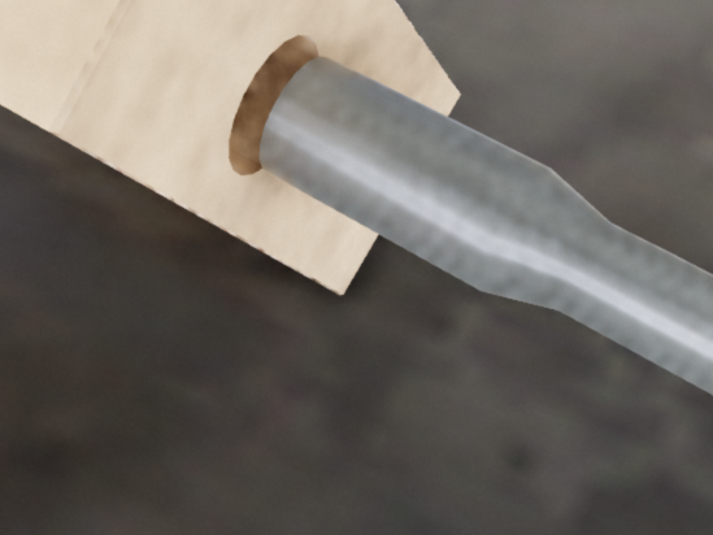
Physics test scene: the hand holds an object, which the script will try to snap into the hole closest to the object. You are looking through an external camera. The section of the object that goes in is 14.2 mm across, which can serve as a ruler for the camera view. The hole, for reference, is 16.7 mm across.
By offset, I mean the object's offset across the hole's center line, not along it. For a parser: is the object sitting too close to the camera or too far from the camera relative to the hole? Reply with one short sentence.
It is too far from the camera.
